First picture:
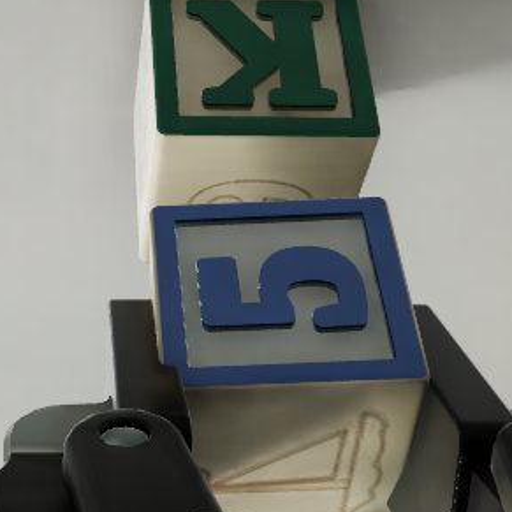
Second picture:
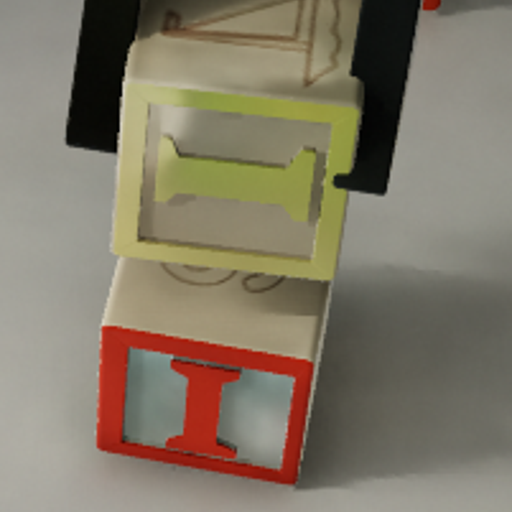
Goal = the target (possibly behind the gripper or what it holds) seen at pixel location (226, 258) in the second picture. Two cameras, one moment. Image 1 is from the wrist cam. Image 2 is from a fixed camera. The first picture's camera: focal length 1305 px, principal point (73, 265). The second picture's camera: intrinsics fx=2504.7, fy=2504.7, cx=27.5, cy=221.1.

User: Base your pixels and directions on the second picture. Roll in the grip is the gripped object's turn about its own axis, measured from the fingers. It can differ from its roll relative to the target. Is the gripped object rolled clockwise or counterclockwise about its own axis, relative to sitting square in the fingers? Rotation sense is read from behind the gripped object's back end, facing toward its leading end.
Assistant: counterclockwise
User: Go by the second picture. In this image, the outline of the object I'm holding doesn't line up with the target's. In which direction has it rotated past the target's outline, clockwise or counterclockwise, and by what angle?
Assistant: Counterclockwise, 4.3°.
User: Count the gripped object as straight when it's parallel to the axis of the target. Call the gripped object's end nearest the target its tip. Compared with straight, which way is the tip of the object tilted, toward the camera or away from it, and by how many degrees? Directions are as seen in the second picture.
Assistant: Toward the camera, 9.0°
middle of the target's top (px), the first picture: (253, 205)
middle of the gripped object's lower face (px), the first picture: (260, 281)
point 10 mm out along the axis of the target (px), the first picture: (259, 265)
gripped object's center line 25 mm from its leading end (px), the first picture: (282, 435)
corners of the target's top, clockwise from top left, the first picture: (155, 133), (384, 135), (337, 267), (138, 266)
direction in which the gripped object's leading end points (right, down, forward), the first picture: [-0.01, -0.74, 0.68]
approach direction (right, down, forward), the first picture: [-0.01, -0.83, 0.55]
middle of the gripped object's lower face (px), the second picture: (231, 196)
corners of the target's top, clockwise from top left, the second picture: (141, 160), (347, 194), (316, 363), (99, 325)
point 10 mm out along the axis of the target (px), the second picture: (230, 211)
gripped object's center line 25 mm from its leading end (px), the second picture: (248, 47)
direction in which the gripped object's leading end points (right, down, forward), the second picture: [-0.04, 0.76, 0.65]
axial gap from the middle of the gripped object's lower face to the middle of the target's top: 13 mm
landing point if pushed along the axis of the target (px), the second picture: (225, 257)
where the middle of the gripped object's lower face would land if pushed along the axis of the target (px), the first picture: (252, 204)
